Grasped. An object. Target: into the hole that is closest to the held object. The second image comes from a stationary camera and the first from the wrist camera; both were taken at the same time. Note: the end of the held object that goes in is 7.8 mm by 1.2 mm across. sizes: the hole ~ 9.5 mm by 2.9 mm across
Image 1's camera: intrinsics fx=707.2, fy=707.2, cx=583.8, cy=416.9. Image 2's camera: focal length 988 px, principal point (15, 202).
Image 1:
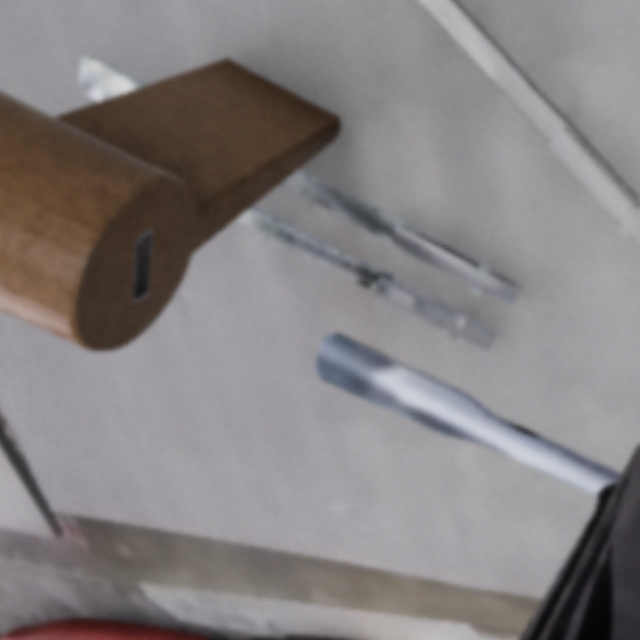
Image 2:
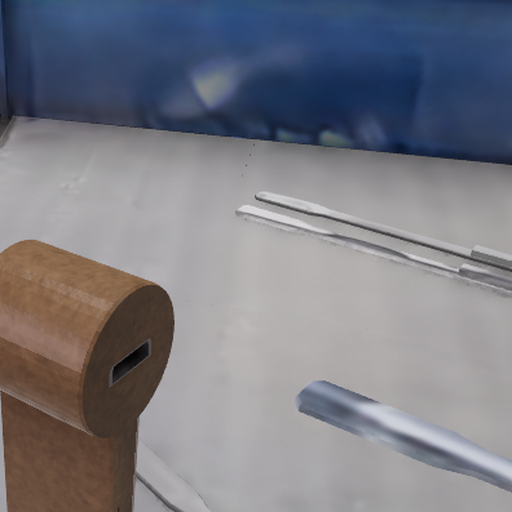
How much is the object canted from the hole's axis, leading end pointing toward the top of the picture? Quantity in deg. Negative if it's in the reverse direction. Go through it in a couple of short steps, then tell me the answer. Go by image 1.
Leading end at (318, 352)
30 mm back along its center line: (530, 450)
If it were straight, that would be at (530, 452)
The difference has a component of 1.7 px toward the top of the picture
At about 7.46 px/mm, that's 1.7 / 7.46 = 0.2 mm
Its back end leans asin(0.2 / 30) = 0° that way
Answer: 0
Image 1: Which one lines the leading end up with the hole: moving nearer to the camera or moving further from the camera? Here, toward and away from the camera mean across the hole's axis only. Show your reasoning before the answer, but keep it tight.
Image 1: leading end at (318, 352), hole at (142, 267)
Image 2: leading end at (302, 391), hole at (130, 361)
Let g be the gap along the axis, d the offset away from image 1's camera, and s the offset downward in image 1
s ≈ 0.3 mm
In image 1 it looks 21.0 mm out along the axis: 0.91 g + 0.41 d = 21.0
In image 2 it looks -5.4 mm across the axis (down is positive): 1.0 d - 0.07 s = -5.4
Solving: g = 25.5 mm, d = -5.4 mm
Answer: further
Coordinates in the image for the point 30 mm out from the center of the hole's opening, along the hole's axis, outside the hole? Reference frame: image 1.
(359, 369)
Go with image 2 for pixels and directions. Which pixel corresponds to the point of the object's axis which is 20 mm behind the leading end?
(453, 451)
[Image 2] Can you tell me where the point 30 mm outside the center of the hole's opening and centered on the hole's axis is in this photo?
(319, 441)
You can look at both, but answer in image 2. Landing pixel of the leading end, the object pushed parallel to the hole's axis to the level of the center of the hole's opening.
(144, 328)
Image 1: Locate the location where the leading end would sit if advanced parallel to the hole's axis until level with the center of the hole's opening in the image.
(122, 260)
